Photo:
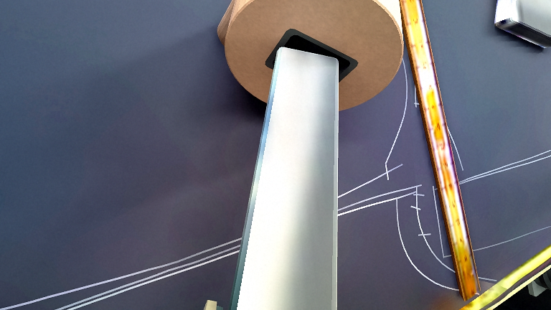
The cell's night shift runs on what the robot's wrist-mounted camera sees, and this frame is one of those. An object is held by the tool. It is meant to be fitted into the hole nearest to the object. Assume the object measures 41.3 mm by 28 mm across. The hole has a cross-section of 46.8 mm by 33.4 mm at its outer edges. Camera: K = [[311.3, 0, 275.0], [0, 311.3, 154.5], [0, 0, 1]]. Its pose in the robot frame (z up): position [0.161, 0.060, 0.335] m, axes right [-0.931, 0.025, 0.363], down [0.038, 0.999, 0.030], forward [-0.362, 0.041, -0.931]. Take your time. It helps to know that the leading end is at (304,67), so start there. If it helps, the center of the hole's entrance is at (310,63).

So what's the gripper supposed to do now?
Tilt the object's tail end 7.7° to the far side, pivoting on its leading end. Roll it 18.9° clockwise, as seen from its tail end. Shift the object 3.9 mm right and 2.1 mm to the far side. Then guide it straight in.
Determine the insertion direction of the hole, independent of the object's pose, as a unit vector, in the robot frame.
[-0.30, -0.86, -0.41]
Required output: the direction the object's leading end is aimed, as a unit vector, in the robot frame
[-0.35, -0.79, -0.51]
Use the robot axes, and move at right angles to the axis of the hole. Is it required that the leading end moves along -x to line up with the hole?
Yes
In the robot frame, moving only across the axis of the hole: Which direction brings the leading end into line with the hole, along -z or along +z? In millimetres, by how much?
0.0 mm
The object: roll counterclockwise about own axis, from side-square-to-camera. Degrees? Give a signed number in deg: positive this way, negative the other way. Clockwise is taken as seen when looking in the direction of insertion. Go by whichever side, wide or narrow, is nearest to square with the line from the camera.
-8.4
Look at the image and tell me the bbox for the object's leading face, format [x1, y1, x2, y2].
[273, 45, 338, 86]
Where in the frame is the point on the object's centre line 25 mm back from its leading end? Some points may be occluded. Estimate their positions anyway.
(301,92)
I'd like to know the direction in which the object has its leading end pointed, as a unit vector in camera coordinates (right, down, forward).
[0.12, -0.81, 0.57]
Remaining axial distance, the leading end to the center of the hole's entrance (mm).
5.4 mm
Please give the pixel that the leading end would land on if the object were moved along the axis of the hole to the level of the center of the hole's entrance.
(305,61)
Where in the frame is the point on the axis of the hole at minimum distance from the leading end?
(310,69)
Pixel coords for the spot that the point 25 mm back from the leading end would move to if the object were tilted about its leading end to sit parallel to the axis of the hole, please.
(301,96)
